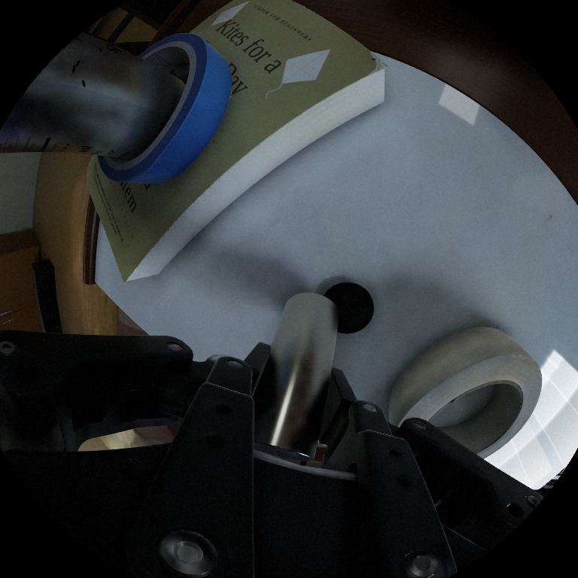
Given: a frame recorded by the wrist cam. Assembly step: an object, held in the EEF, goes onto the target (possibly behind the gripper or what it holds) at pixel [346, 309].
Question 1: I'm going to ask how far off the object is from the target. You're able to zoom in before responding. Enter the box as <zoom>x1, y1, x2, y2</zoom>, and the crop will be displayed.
<zoom>170, 260, 430, 520</zoom>
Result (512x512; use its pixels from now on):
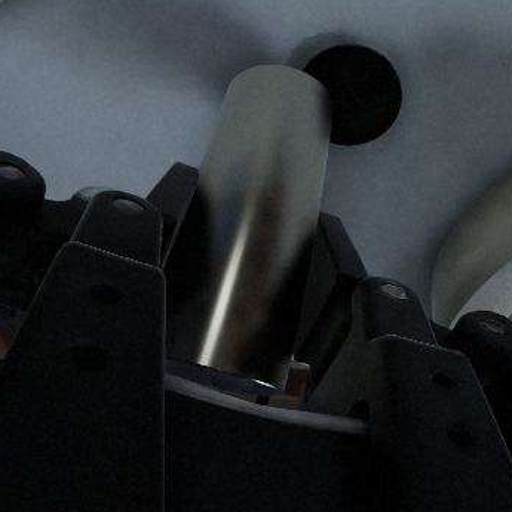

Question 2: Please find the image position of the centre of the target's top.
(348, 97)

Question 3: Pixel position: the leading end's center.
(279, 105)

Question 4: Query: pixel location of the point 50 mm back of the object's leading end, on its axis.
(238, 262)

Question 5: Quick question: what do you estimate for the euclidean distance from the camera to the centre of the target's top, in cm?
13.7 cm

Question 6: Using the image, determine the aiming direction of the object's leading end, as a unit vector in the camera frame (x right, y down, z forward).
[0.24, -0.64, 0.73]

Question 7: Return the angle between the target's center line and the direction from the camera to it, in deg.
21°

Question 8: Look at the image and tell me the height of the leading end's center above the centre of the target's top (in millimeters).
9 mm

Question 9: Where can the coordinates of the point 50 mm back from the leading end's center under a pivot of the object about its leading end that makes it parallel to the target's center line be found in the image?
(231, 199)

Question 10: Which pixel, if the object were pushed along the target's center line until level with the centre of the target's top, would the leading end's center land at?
(284, 95)

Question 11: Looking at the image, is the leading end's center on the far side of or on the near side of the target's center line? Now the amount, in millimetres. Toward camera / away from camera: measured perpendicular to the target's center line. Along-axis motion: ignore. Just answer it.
Far side, 5 mm

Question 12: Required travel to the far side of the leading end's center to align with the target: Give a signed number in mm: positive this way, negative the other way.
-5

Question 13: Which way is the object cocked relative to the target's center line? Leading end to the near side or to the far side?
Near side

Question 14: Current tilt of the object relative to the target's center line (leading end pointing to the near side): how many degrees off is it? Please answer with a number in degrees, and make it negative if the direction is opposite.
24

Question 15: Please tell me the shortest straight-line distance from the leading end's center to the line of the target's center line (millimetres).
20 mm
